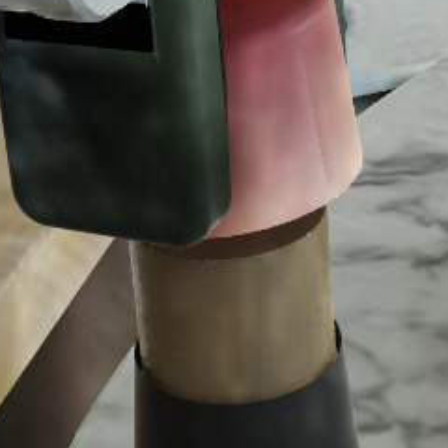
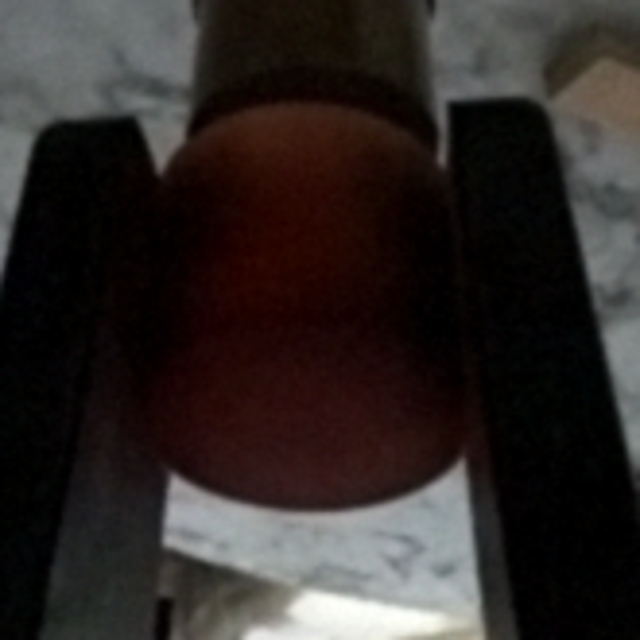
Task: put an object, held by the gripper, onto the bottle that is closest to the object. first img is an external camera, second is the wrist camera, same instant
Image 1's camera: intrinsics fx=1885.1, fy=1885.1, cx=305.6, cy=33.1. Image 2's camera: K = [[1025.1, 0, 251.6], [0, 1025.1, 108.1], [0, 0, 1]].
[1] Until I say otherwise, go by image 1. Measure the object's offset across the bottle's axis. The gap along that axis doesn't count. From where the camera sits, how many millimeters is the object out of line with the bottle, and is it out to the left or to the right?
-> 2.1 mm, to the right

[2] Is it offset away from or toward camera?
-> Toward

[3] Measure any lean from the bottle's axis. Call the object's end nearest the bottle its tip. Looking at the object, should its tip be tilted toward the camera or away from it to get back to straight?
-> away

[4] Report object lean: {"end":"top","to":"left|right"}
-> {"end":"top","to":"left"}

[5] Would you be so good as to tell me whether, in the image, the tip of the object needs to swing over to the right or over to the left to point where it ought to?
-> It needs to swing 8° over to the left.
